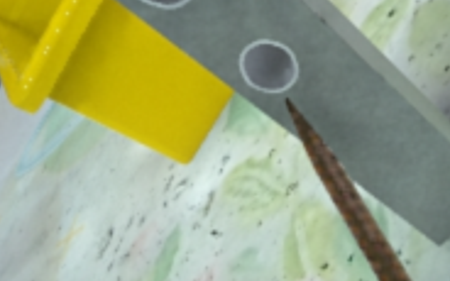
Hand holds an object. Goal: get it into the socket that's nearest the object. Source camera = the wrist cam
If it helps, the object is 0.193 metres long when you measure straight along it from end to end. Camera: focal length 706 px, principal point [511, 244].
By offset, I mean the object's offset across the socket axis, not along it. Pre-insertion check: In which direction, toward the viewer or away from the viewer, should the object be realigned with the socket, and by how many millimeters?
Toward the viewer, 8.2 mm
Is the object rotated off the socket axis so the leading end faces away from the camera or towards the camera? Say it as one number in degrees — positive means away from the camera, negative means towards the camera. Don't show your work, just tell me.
-11
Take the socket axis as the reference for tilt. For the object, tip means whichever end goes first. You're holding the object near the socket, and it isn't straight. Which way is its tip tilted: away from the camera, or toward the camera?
toward
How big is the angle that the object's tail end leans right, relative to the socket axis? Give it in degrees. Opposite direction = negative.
5
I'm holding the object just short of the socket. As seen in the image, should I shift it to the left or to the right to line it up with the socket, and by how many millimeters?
To the left, 1.0 mm
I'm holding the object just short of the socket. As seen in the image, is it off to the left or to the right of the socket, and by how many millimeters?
To the right, 1.0 mm
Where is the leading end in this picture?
[291, 106]
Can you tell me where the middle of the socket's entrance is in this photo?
[269, 67]
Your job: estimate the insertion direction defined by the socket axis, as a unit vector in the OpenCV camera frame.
[-0.42, -0.60, 0.68]
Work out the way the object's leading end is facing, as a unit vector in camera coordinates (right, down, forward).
[-0.51, -0.69, 0.51]
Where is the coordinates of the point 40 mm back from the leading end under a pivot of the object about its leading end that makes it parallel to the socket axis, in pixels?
[337, 212]
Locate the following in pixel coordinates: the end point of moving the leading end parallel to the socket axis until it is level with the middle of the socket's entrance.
[288, 98]
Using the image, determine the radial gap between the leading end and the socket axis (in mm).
8.3 mm
